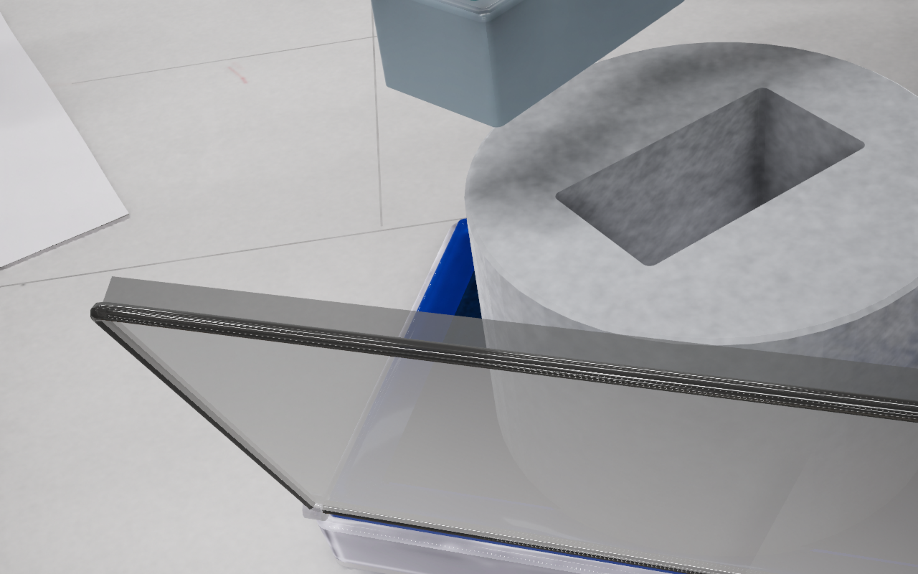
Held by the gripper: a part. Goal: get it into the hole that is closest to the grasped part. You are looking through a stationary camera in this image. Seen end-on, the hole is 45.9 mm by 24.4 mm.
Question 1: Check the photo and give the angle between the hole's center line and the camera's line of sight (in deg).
53°
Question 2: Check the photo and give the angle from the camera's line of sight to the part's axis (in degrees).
62°
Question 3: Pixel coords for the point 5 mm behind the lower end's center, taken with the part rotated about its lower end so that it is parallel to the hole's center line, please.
[536, 13]
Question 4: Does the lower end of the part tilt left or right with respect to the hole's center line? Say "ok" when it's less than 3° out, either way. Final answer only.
ok
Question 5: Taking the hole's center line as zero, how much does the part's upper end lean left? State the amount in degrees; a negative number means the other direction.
0
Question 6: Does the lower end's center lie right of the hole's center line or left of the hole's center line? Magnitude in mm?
Left, 25.7 mm
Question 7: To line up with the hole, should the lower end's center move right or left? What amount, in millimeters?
Right, 25.7 mm
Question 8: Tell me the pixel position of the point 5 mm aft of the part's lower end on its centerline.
[536, 12]
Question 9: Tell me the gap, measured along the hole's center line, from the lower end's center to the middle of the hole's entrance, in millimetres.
24.8 mm
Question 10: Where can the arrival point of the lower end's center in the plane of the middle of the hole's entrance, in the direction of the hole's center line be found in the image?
[551, 172]
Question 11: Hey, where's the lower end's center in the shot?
[538, 42]
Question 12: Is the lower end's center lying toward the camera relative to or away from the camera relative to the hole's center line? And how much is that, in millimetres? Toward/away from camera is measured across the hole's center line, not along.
Away, 2.0 mm
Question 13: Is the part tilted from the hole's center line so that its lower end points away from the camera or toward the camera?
Toward
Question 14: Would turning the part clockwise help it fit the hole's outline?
Yes.
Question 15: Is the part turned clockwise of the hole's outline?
No.
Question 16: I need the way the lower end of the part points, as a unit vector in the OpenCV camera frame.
[0.12, 0.78, 0.61]
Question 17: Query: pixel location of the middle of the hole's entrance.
[710, 170]
